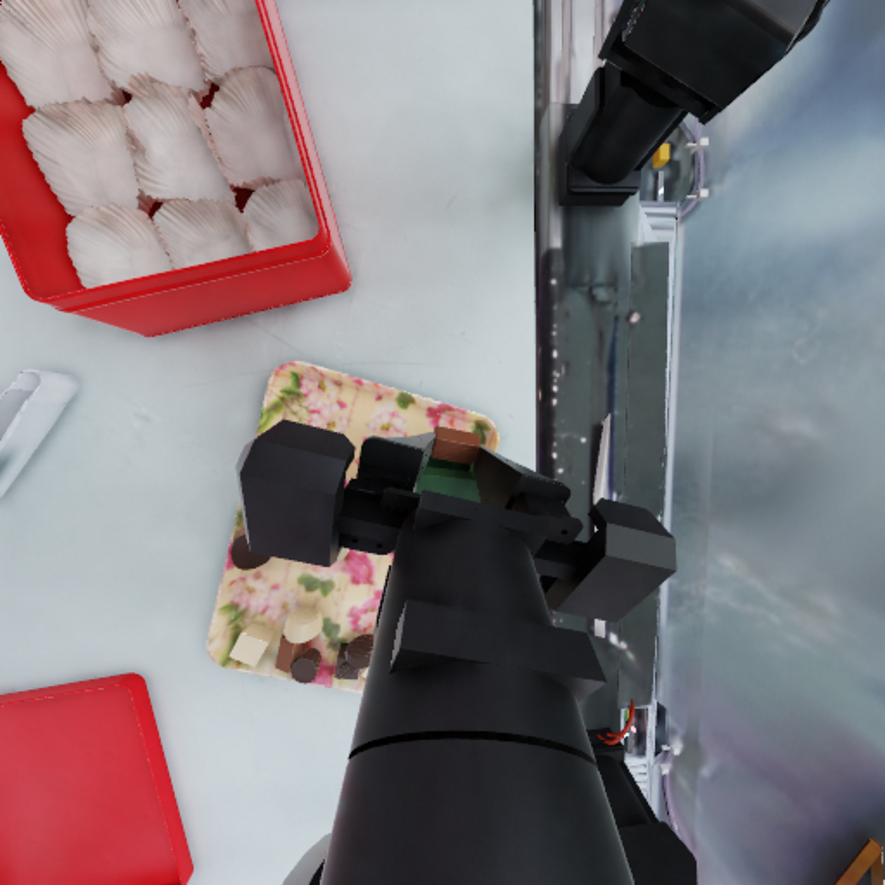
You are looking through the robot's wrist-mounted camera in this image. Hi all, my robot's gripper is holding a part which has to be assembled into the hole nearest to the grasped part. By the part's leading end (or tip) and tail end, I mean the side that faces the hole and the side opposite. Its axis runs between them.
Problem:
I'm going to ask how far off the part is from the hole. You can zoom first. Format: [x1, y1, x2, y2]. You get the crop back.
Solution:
[330, 350, 510, 530]
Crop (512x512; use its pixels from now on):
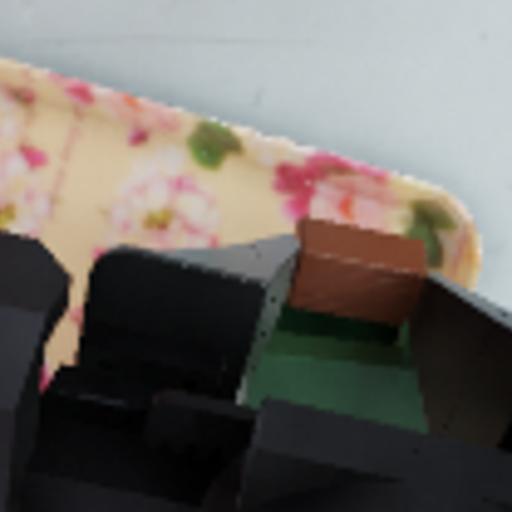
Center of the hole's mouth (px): (339, 323)

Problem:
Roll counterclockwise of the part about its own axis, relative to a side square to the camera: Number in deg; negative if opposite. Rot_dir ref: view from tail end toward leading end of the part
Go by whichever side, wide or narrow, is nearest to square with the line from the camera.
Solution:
16

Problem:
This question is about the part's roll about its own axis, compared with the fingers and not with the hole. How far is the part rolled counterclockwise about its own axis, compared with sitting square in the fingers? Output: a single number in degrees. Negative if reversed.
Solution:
6
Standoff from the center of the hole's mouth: 6.9 mm
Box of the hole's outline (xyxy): [275, 302, 403, 345]

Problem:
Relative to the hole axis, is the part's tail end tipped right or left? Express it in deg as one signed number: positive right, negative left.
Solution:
8

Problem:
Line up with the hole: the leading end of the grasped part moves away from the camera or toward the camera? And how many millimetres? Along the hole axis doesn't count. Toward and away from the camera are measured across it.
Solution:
Unclear from this view: probably between 9.0 mm toward and 2.0 mm away. A closer look or another angle would help.
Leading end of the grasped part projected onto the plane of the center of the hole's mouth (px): (339, 324)

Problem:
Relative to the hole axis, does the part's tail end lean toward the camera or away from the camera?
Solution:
Toward

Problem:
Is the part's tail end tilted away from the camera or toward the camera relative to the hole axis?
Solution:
Toward
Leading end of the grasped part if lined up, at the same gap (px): (343, 302)
